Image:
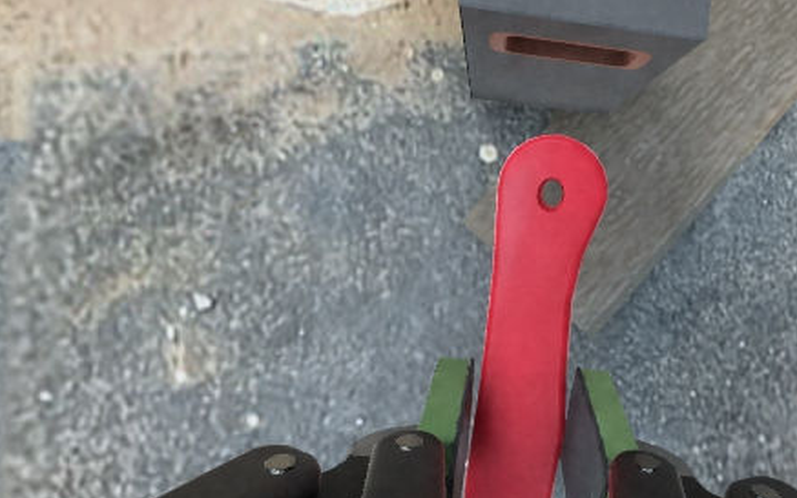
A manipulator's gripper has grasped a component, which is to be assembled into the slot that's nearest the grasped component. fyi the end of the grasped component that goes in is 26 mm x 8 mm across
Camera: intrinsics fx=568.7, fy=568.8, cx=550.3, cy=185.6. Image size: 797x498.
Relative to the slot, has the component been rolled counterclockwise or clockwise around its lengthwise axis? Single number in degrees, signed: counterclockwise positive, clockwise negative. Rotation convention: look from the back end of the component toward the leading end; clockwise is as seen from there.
12
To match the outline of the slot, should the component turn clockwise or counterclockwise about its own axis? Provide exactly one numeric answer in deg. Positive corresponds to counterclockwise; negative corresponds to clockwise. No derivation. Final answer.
-12
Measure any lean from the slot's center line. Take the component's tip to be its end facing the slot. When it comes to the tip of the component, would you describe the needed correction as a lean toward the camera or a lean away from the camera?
Away
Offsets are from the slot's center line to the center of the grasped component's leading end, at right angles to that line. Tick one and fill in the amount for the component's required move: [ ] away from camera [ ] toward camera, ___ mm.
Away from camera, 3 mm
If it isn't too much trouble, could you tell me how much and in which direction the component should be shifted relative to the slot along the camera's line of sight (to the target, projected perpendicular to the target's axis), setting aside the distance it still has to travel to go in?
3 mm away from the camera
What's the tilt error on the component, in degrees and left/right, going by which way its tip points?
2° right
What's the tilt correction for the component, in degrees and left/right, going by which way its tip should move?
2° left
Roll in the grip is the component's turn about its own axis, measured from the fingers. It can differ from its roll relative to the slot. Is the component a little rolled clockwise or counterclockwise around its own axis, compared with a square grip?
Counterclockwise
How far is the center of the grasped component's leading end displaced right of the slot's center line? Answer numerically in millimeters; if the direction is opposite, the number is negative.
0
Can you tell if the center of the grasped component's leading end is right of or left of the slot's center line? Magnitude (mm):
0 mm
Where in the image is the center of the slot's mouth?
[569, 52]
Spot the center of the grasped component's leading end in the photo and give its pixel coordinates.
[561, 135]
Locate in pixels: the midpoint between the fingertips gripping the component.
[519, 409]
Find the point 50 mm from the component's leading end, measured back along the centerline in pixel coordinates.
[532, 341]
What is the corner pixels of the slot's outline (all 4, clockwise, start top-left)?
[504, 34], [640, 53], [625, 67], [502, 50]
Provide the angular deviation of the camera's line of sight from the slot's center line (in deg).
74 degrees
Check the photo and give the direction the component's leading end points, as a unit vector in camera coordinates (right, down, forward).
[0.14, -0.99, -0.06]
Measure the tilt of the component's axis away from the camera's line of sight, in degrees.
88 degrees
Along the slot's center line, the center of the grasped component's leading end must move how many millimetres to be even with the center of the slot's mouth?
21 mm
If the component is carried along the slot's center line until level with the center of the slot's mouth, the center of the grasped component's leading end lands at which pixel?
[570, 48]
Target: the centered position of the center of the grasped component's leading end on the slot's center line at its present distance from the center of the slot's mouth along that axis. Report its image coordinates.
[560, 136]
